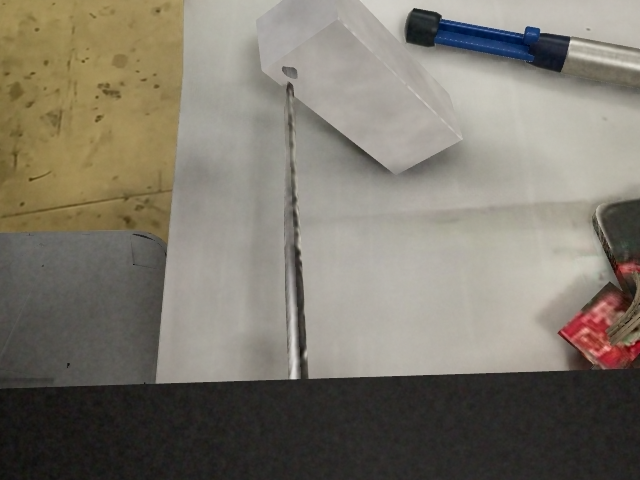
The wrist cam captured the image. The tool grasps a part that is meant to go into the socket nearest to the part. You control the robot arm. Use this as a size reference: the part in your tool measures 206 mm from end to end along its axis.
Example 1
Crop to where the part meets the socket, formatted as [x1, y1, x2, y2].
[230, 20, 340, 130]
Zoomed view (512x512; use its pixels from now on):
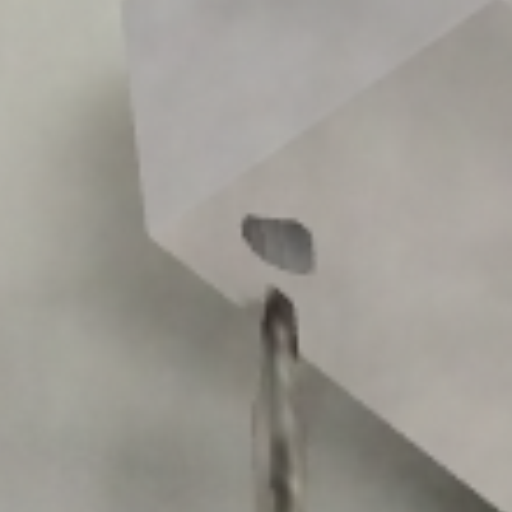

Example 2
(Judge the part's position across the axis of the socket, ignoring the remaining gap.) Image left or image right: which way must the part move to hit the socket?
Image right

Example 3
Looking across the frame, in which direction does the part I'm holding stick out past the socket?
To the left.

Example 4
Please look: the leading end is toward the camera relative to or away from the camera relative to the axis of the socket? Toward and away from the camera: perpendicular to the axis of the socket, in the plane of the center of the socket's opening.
Toward

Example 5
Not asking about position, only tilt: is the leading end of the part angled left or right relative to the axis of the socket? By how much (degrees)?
5° right
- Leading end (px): (278, 294)
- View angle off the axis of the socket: 45°
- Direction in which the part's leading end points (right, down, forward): [-0.04, -0.84, 0.54]
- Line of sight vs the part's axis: 44°
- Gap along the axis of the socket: 9.5 mm
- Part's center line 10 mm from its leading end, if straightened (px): (293, 398)
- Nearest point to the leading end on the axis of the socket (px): (296, 335)
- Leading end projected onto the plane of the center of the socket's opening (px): (264, 200)
